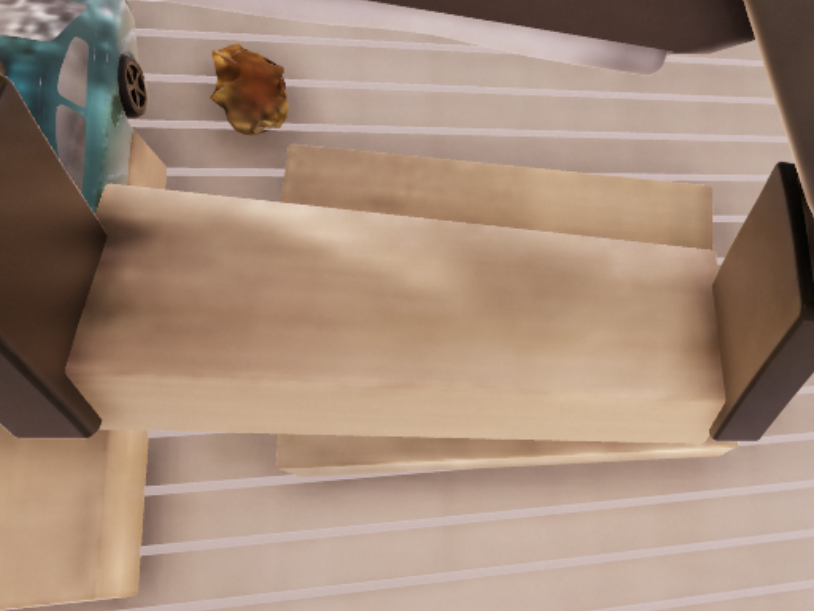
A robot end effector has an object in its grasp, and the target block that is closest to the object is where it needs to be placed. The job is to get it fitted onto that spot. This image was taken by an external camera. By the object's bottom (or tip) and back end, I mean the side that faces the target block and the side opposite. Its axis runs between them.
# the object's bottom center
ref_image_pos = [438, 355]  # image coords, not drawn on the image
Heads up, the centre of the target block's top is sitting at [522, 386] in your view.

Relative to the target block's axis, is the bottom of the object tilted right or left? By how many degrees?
Left, 5°

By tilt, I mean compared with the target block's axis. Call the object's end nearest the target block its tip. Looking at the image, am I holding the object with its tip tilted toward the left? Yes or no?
Yes

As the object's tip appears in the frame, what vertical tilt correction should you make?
Tip tilted up

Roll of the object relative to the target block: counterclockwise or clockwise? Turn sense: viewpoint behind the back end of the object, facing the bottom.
Clockwise

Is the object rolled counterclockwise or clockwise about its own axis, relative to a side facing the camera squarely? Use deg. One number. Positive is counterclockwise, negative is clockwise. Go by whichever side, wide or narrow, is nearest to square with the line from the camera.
-1

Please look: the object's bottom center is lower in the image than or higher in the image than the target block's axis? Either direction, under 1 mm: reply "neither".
Lower

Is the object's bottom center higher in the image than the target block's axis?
No

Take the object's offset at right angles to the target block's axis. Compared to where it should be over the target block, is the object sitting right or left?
left
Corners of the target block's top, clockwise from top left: [285, 314], [729, 315], [739, 451], [274, 471]

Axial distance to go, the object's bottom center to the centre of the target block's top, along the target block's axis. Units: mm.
Can't tell exactly from nearly end-on: roughly 17 to 32 mm. A side view would help.
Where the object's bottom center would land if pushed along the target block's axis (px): [453, 391]
